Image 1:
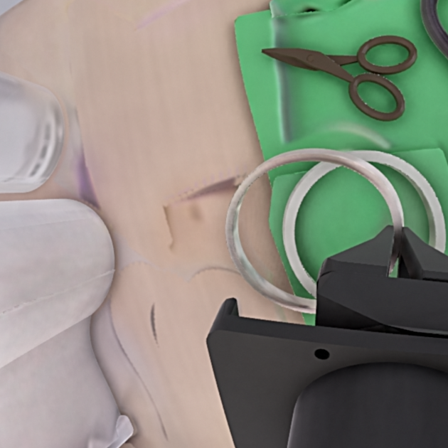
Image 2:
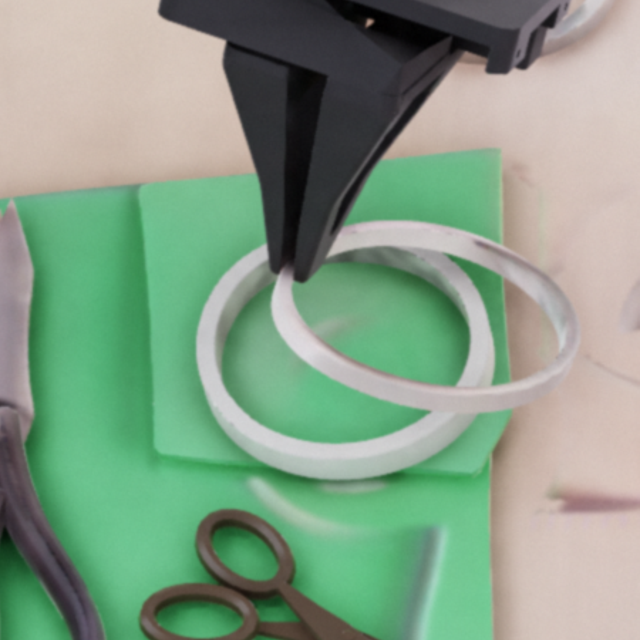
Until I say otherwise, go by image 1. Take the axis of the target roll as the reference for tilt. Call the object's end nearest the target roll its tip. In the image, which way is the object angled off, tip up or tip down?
Tip up
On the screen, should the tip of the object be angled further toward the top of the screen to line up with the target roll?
No
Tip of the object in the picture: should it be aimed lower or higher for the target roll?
lower
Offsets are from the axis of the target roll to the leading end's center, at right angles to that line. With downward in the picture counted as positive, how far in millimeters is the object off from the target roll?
-4 mm
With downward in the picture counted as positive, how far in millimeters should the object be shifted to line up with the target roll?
+4 mm
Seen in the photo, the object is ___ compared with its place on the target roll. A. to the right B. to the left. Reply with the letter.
B
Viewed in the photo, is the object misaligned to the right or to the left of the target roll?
Left
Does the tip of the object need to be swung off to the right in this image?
No.
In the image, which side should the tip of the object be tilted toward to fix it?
Left
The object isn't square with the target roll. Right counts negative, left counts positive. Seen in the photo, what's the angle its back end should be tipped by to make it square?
-10°
